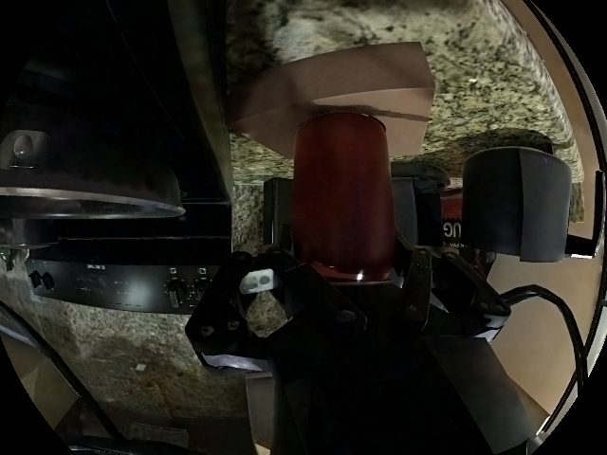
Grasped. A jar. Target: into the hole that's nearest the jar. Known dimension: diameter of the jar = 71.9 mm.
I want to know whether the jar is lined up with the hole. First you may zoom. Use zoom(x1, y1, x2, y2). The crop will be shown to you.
zoom(160, 20, 460, 320)
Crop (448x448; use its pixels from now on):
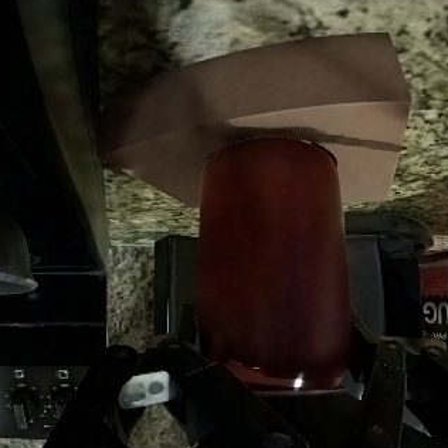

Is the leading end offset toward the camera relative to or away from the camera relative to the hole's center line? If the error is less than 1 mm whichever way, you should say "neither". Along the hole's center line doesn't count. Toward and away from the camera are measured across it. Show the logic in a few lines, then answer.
Leading end at (269, 173), hole at (270, 169)
Gap along the axis ≈ 6.1 mm
Pushed straight in, it lands at (268, 162)
Its miss has a component of 6.4 px toward the camera
Scale that way ≈ 0.74 px/mm
Offset = 6.4 / 0.74 = 8.6 mm
Answer: toward

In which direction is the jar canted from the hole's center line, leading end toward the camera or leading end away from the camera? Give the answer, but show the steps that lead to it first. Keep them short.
If it were straight, the jar would be seen about 66° from end-on
It's seen about 59° from end-on
Its tail end leans 66 - 59 = 7° toward the camera, so its leading end points away from the camera
Answer: away

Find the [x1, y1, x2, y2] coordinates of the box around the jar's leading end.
[204, 134, 333, 201]

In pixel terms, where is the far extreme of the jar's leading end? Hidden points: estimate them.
(270, 201)

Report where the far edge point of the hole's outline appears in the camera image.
(271, 191)

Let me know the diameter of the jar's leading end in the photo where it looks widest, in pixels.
129 px

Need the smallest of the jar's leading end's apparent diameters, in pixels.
67 px

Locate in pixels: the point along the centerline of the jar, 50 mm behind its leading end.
(272, 262)

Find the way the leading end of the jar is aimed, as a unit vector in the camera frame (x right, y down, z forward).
[0.02, -0.99, 0.14]

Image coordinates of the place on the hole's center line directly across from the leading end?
(271, 178)

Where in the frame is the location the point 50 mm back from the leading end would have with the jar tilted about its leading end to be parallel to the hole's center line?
(272, 265)
